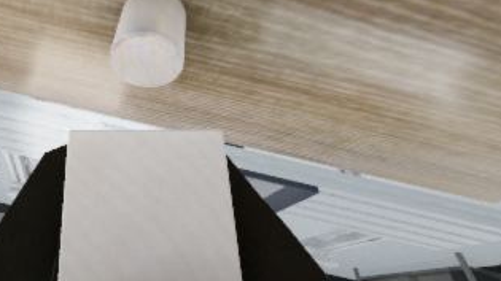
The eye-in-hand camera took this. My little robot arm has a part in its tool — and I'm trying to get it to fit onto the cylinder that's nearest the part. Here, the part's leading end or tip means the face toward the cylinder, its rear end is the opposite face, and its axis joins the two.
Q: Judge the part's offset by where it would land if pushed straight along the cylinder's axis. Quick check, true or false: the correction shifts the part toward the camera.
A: False
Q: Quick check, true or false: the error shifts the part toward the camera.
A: True
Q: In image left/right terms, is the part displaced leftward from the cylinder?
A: No
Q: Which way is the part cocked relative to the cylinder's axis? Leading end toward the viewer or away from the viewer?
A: toward
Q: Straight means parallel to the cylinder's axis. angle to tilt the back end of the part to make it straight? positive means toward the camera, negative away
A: +21°
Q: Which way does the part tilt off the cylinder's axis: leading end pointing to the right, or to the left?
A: left
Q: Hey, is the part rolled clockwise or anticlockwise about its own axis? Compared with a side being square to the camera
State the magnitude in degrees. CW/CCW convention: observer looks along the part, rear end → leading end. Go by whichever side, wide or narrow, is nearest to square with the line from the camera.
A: 4° clockwise
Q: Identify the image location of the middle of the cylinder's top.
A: [145, 63]
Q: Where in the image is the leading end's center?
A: [135, 150]
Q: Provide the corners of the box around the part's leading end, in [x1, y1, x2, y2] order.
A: [67, 128, 223, 160]
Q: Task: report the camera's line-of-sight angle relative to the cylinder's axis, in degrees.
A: 44
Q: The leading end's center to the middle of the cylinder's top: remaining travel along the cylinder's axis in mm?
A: 38.5 mm
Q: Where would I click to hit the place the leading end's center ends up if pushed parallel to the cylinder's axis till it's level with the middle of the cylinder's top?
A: [149, 61]
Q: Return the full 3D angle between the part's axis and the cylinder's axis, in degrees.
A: 23
